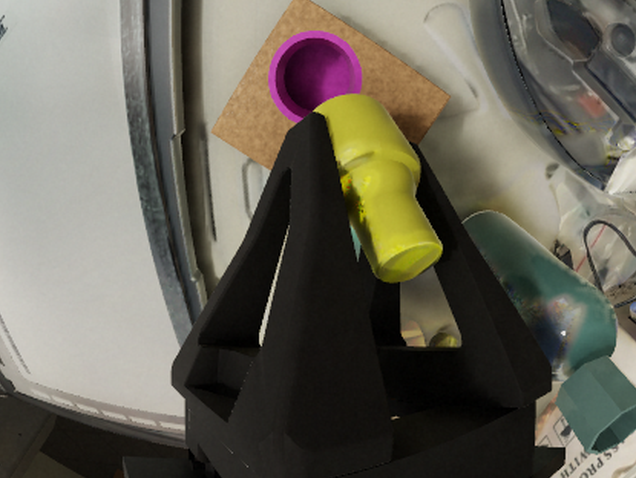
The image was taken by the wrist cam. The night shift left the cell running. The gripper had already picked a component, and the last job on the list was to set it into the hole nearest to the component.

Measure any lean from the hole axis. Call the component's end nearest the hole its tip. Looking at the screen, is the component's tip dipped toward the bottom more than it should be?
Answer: No
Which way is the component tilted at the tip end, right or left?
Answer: Left
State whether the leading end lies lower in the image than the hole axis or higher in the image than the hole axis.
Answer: Lower
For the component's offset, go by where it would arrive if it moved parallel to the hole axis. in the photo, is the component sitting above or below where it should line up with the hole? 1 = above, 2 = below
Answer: 2
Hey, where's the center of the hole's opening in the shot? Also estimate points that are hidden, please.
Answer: [314, 78]
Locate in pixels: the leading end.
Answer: [344, 134]
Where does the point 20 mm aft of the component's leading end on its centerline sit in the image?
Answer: [366, 177]
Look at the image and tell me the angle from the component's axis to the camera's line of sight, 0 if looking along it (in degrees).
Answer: 39.4
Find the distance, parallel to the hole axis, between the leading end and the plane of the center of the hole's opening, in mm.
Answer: Can't tell exactly when looking along the axis: probably 22 to 37 mm. A look from the side would help.
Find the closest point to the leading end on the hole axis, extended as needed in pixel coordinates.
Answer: [311, 80]
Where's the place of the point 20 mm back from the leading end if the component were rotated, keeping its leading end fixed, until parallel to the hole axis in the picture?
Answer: [348, 147]
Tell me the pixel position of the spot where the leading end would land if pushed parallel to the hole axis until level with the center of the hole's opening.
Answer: [340, 122]
